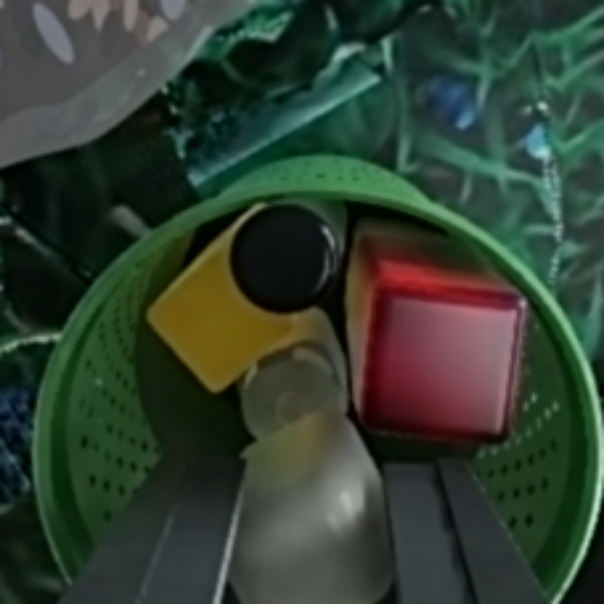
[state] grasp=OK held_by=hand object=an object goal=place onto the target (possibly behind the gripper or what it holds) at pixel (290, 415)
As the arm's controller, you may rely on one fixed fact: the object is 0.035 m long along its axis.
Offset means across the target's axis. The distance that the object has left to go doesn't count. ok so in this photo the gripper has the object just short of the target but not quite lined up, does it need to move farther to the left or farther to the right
farther to the left

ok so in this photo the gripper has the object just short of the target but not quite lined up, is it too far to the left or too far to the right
too far to the right

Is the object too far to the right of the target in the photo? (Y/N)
Y

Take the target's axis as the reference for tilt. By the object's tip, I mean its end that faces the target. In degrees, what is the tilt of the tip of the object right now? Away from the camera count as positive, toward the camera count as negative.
+3°

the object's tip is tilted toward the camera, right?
no

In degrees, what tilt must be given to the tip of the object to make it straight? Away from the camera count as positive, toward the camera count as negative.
-3°
